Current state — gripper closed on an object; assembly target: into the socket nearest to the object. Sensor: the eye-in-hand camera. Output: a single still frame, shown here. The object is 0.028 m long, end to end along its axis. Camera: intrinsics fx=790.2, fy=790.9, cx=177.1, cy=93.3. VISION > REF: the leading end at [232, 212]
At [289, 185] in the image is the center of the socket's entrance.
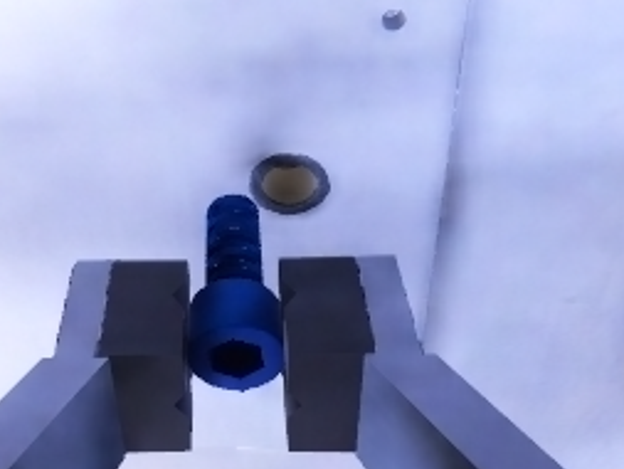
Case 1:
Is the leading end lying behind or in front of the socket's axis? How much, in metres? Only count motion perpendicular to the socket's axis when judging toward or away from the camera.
0.0010 m in front

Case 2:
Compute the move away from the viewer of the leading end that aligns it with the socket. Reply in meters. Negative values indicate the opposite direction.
0.0010

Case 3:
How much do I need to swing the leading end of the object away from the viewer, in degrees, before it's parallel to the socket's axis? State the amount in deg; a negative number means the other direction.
-1

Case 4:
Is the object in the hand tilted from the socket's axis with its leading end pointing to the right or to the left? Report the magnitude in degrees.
1° left

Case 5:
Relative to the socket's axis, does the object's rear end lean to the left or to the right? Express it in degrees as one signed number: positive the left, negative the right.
-1
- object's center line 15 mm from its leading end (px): [234, 283]
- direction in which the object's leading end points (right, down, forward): [0.04, -0.53, 0.85]
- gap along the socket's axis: 0.0071 m
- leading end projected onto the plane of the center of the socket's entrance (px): [232, 182]
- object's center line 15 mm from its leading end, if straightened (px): [232, 284]
